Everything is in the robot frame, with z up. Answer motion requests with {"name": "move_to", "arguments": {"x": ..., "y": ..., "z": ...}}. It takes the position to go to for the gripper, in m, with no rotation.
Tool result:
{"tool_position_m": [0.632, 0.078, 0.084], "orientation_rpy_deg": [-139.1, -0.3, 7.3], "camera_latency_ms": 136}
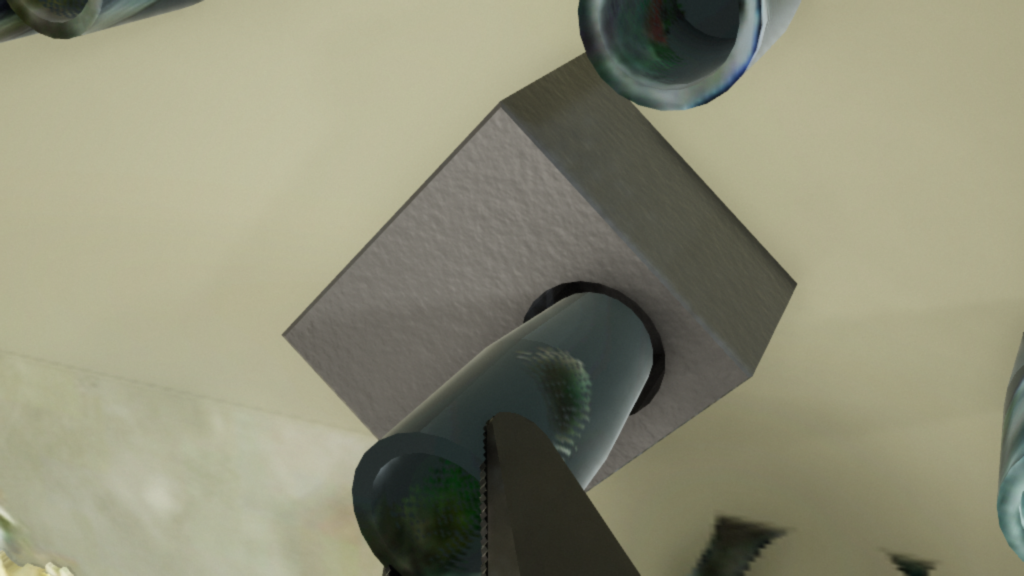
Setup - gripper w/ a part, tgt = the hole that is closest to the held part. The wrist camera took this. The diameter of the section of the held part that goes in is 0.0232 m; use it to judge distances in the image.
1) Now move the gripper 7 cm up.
{"name": "move_to", "arguments": {"x": 0.632, "y": 0.078, "z": 0.154}}
